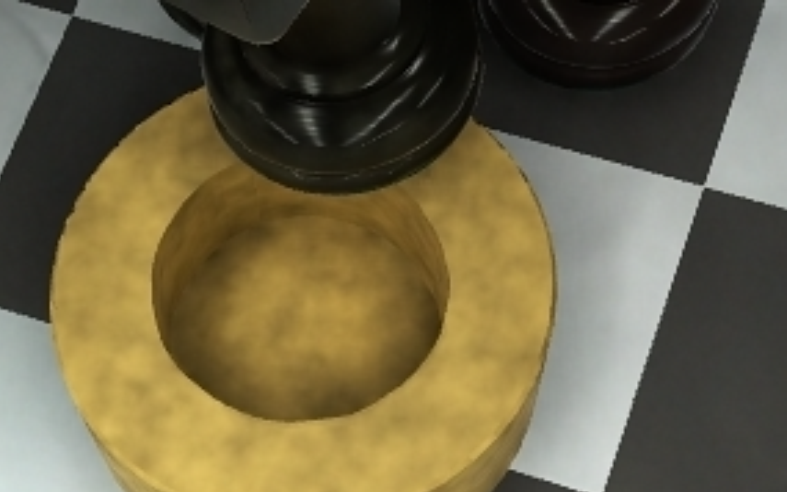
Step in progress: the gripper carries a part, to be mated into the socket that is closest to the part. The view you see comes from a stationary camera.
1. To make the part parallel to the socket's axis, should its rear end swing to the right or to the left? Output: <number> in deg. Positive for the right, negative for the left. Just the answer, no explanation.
5
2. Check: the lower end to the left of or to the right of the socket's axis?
Right
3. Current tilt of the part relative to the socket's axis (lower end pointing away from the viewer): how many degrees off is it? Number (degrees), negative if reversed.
-3
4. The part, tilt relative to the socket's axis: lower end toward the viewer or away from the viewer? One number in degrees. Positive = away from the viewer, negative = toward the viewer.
-3
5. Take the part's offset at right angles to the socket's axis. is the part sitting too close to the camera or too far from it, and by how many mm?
too far from the camera, 21.4 mm
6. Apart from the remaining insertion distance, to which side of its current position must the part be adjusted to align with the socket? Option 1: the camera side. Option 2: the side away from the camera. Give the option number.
1
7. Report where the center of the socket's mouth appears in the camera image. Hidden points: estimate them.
[298, 281]
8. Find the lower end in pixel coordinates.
[345, 80]
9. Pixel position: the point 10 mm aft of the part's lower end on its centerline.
[333, 18]
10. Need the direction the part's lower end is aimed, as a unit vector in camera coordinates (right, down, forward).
[0.20, 0.33, 0.92]
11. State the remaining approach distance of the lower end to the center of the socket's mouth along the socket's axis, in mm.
2.1 mm
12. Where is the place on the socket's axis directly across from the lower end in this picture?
[297, 272]
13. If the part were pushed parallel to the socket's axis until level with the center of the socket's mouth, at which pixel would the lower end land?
[345, 91]
